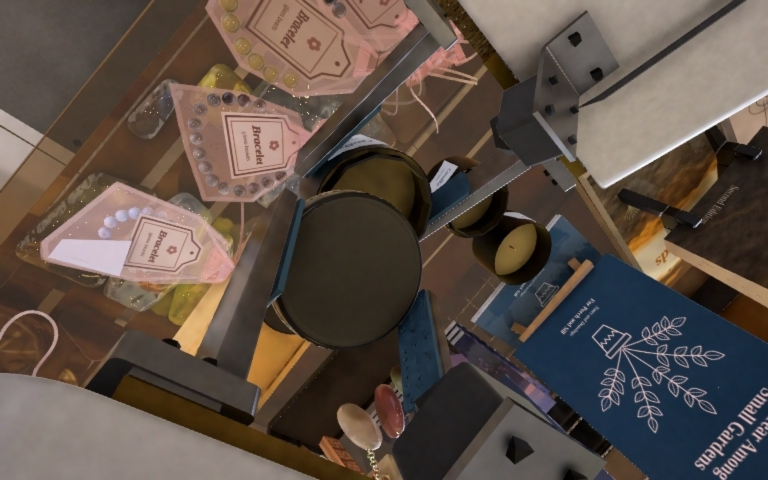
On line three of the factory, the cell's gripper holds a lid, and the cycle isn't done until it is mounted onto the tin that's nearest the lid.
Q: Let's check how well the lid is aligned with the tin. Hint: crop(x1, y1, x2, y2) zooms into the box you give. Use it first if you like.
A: crop(130, 70, 460, 400)
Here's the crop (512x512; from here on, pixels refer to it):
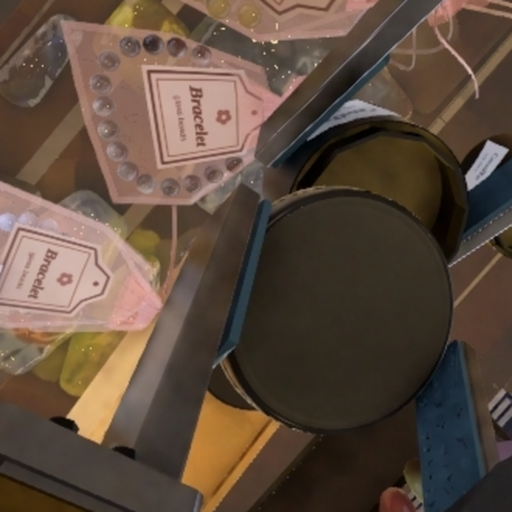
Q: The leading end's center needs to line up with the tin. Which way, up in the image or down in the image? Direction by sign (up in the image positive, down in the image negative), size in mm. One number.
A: 11.6
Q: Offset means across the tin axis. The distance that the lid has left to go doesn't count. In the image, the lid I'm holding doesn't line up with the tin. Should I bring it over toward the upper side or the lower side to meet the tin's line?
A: upper
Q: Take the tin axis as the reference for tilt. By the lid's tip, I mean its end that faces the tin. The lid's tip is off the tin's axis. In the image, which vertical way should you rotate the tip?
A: Up
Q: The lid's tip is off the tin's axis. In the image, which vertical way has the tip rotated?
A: Down
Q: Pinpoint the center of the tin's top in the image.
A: (386, 222)
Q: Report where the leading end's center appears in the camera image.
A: (334, 308)
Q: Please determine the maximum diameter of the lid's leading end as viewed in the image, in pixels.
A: 246 px
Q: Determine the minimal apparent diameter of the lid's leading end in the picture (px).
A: 226 px
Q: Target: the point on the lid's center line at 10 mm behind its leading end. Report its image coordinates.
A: (348, 314)
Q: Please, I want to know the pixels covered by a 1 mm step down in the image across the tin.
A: 2.9
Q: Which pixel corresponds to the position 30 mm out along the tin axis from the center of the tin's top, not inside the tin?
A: (422, 257)
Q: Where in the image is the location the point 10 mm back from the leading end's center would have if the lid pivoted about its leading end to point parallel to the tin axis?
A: (344, 324)
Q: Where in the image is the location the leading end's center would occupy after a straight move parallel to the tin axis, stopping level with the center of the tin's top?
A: (309, 266)
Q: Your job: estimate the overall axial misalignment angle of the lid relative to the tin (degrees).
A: 17 degrees
